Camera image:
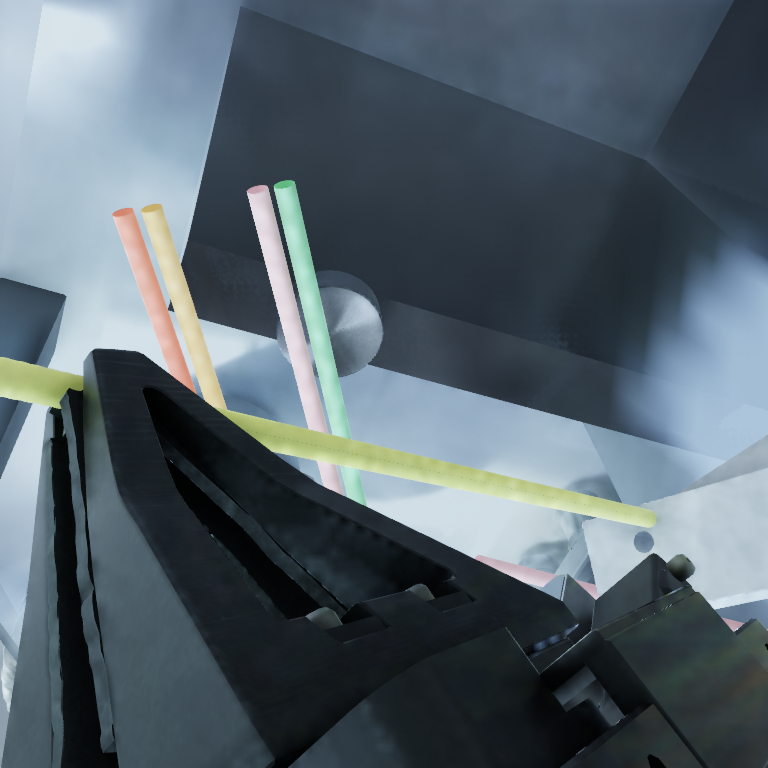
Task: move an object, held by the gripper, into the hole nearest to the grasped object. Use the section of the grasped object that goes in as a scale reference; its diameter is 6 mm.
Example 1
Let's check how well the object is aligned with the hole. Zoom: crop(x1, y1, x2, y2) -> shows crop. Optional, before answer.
crop(610, 460, 720, 570)
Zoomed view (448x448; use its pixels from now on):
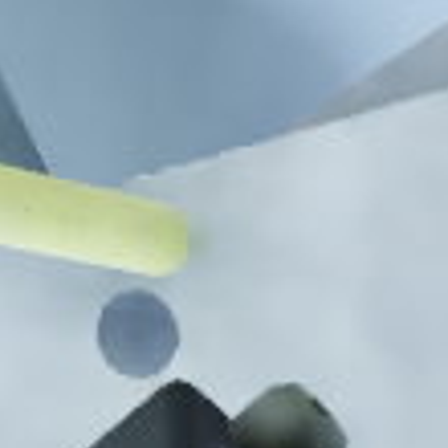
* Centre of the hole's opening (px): (137, 334)
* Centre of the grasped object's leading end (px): (154, 238)
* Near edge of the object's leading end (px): (189, 243)
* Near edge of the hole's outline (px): (179, 341)
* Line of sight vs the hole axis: 25°

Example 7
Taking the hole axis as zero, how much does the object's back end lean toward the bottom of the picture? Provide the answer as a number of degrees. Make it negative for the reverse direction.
-1

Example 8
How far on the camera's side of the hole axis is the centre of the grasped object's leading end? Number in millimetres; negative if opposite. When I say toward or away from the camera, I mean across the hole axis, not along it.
2.6
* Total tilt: 1°
